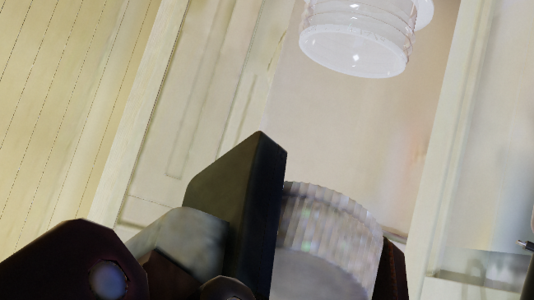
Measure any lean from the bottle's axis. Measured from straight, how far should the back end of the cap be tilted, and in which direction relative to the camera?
26°, away from the camera
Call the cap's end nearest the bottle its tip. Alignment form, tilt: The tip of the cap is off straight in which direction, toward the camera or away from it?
The tip is off straight by 26° away from the camera.
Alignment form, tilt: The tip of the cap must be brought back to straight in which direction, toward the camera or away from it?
The tip must be brought back 26° toward the camera.
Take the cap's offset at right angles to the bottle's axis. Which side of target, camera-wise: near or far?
Near.
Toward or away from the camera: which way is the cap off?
Toward the camera
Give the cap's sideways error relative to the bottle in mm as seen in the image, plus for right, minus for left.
+0.7 mm
